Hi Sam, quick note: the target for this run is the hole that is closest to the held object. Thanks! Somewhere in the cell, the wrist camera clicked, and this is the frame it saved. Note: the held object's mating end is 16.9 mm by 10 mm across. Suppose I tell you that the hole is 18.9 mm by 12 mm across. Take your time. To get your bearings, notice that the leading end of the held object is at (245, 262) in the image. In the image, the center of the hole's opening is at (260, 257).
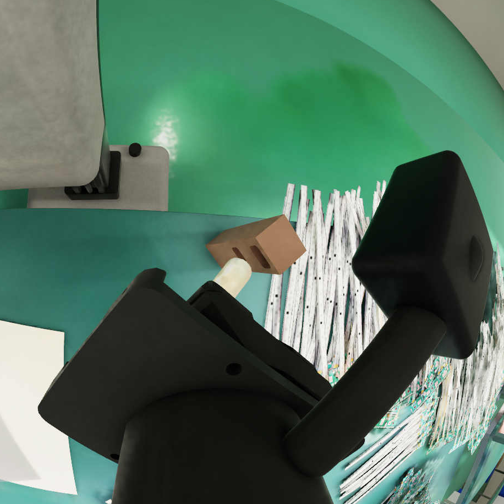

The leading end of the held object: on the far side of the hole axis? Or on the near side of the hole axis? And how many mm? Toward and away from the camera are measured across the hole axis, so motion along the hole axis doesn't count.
Near side, 4 mm
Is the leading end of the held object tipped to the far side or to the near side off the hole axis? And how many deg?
Near side, 3 degrees
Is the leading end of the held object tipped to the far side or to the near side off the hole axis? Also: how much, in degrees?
Near side, 3 degrees
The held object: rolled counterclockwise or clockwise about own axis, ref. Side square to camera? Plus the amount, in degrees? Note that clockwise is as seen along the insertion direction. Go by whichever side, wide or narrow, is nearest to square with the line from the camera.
Clockwise, 35 degrees
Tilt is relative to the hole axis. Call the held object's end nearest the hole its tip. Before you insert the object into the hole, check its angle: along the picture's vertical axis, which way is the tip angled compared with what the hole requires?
Up
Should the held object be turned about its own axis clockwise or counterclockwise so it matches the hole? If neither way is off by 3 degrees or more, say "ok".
Counterclockwise
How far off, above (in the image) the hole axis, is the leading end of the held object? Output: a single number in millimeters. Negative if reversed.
4
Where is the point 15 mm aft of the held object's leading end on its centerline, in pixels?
(230, 280)
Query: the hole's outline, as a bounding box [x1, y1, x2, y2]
[248, 245, 272, 268]
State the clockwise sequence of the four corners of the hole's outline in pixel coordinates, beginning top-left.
(248, 246), (256, 245), (272, 268), (263, 268)
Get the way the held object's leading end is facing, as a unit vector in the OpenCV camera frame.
[0.60, -0.76, 0.24]
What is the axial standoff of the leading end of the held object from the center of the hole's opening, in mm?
11 mm
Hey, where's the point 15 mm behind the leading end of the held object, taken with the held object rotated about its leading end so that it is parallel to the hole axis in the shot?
(227, 277)
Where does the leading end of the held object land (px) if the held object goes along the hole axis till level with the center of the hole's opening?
(257, 251)
